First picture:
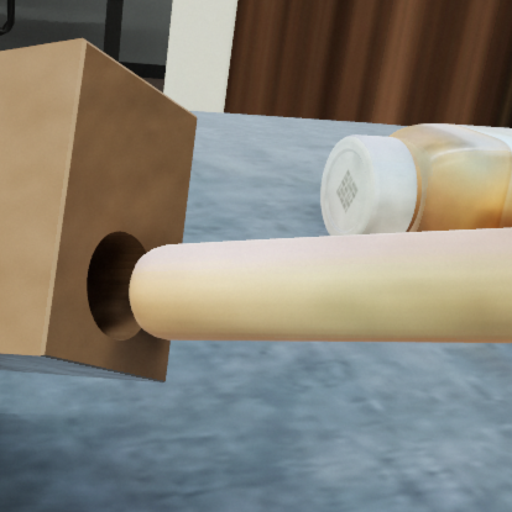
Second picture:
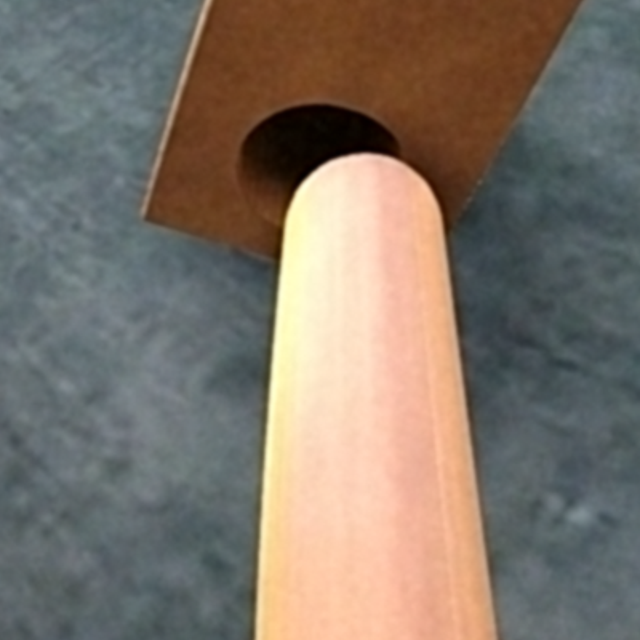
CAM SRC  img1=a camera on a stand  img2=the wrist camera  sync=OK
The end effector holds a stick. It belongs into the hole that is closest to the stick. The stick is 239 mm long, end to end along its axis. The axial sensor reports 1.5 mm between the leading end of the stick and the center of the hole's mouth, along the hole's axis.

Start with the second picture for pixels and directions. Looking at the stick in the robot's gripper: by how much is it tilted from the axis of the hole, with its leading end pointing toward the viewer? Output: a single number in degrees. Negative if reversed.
-1
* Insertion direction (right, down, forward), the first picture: [-0.85, -0.04, 0.53]
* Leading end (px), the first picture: x=145, y=293
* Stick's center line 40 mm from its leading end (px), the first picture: x=383, y=289
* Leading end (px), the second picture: x=362, y=197
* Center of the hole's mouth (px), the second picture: x=321, y=174
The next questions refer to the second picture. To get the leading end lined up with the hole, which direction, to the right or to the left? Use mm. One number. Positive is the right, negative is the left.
-4.2
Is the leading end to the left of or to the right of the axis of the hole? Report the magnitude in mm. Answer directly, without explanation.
Right, 4.2 mm
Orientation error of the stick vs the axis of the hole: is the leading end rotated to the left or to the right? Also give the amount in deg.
Left, 1°
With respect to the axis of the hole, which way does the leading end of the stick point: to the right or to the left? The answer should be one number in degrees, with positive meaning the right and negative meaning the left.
-1
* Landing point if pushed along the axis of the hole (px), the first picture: x=137, y=292
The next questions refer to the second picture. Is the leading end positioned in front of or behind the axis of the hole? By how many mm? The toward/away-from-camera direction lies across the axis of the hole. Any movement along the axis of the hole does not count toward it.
Behind, 1.8 mm
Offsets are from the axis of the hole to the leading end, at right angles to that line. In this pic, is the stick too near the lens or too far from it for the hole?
Too far
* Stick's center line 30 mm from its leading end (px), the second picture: x=376, y=440
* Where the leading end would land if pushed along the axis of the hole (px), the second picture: x=362, y=187
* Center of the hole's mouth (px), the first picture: x=121, y=286
